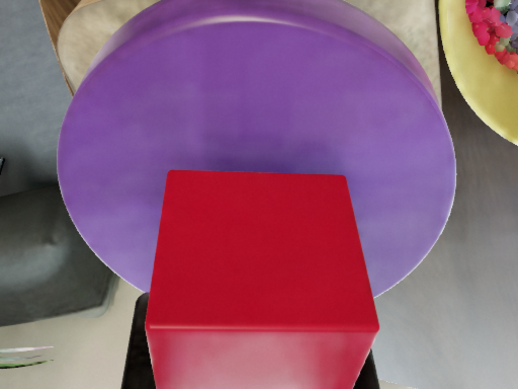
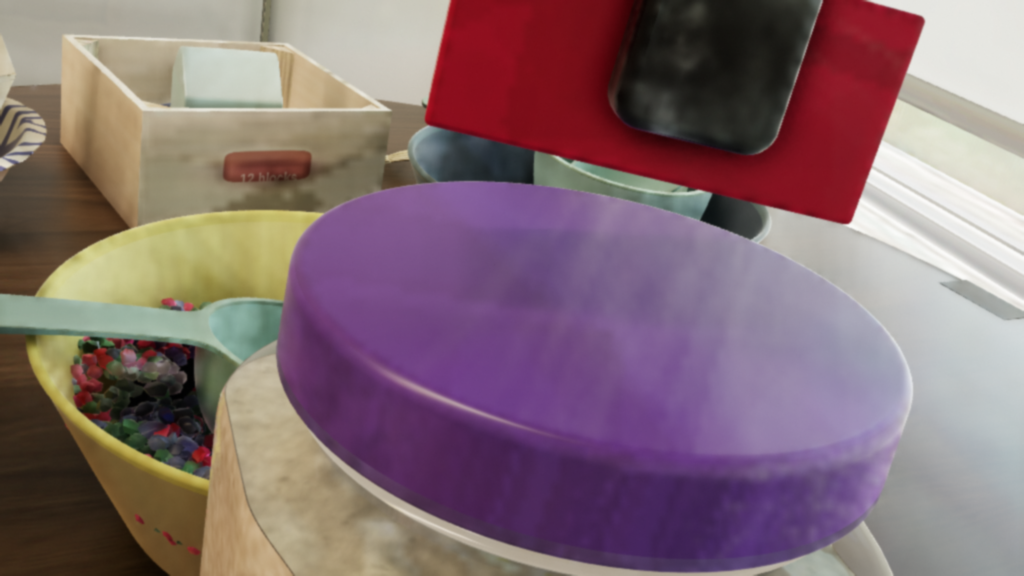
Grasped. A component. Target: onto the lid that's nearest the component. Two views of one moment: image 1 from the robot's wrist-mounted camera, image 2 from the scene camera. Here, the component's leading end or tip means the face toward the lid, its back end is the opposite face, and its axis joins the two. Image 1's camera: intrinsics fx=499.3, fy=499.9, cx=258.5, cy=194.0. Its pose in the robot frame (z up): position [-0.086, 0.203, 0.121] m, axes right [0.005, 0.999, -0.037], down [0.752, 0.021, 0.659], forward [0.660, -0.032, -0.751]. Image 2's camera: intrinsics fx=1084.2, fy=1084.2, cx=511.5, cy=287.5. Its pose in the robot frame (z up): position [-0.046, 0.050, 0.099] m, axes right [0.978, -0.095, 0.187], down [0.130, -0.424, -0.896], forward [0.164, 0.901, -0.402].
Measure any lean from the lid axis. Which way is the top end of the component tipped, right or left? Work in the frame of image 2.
It's tipped right.
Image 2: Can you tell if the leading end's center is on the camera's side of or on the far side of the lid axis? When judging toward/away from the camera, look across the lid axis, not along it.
Camera's side
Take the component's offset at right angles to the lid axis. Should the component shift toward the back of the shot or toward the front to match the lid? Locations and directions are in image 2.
Toward the back
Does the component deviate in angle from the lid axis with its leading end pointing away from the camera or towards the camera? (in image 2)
Towards
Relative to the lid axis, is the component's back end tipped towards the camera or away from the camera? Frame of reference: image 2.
Away
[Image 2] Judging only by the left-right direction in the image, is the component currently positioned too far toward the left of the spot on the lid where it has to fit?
Yes
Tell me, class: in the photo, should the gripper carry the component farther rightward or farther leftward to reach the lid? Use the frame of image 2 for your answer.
It should carry it farther rightward.
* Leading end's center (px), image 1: [248, 278]
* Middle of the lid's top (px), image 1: [255, 210]
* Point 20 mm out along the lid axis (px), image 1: [250, 277]
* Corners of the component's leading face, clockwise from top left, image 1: [167, 167], [346, 171], [301, 350], [182, 349]
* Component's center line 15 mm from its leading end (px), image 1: [250, 346]
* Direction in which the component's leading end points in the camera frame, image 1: [-0.03, -0.71, 0.71]
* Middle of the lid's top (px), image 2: [605, 288]
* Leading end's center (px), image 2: [627, 152]
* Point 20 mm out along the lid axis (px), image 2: [635, 165]
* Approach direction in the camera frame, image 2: [-0.19, 0.90, 0.40]
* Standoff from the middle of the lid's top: 21.7 mm
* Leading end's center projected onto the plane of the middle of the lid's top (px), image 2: [594, 287]
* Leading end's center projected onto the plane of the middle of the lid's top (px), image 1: [253, 205]
